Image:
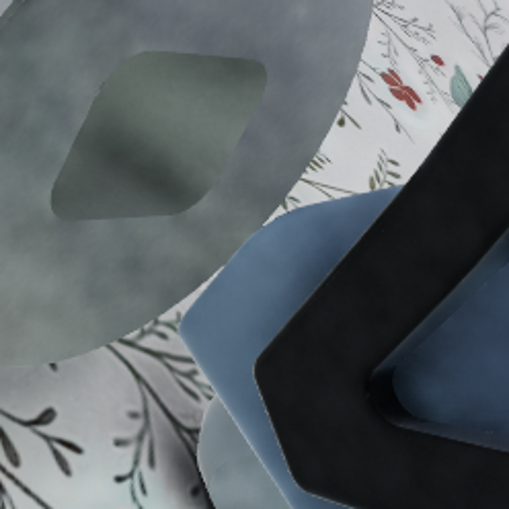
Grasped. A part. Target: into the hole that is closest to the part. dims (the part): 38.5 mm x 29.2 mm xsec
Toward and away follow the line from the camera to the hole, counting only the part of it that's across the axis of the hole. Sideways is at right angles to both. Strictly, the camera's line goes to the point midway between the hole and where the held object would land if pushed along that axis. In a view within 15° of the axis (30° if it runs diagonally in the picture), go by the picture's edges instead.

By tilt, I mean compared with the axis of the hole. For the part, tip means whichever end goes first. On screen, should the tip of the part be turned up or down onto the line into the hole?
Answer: down

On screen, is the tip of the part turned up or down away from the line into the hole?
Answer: up
